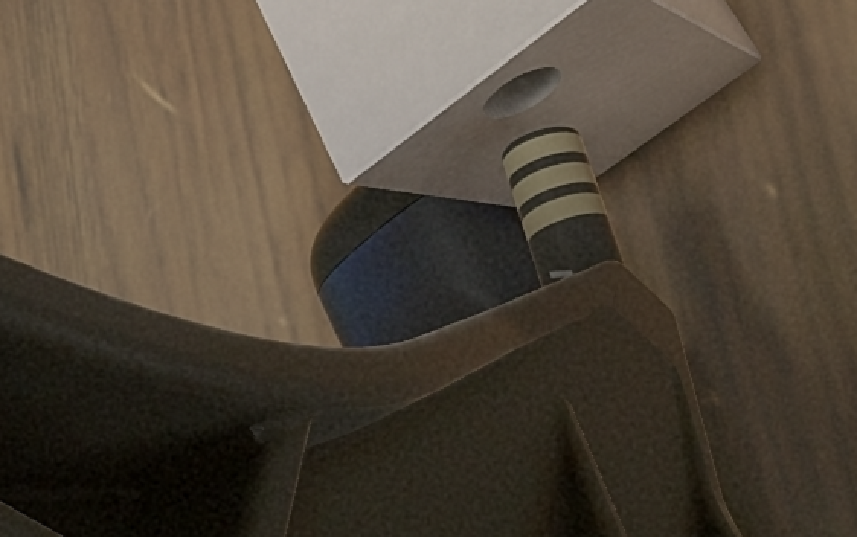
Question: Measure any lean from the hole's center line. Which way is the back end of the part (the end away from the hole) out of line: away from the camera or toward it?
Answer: Toward it
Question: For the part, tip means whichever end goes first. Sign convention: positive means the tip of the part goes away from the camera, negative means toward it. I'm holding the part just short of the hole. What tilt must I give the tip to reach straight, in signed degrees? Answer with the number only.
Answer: -2
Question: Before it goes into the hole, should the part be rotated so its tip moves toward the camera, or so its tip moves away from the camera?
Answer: It should be rotated so its tip moves toward the camera.
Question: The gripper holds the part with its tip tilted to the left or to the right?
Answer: The tip is tilted to the right.
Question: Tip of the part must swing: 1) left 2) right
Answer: 1
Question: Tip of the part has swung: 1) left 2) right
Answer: 2
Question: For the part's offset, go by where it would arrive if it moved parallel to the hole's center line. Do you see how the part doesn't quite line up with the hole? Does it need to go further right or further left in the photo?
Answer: It needs to go further right.
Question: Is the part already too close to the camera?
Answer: Yes
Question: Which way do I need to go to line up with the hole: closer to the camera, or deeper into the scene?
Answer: Deeper into the scene.
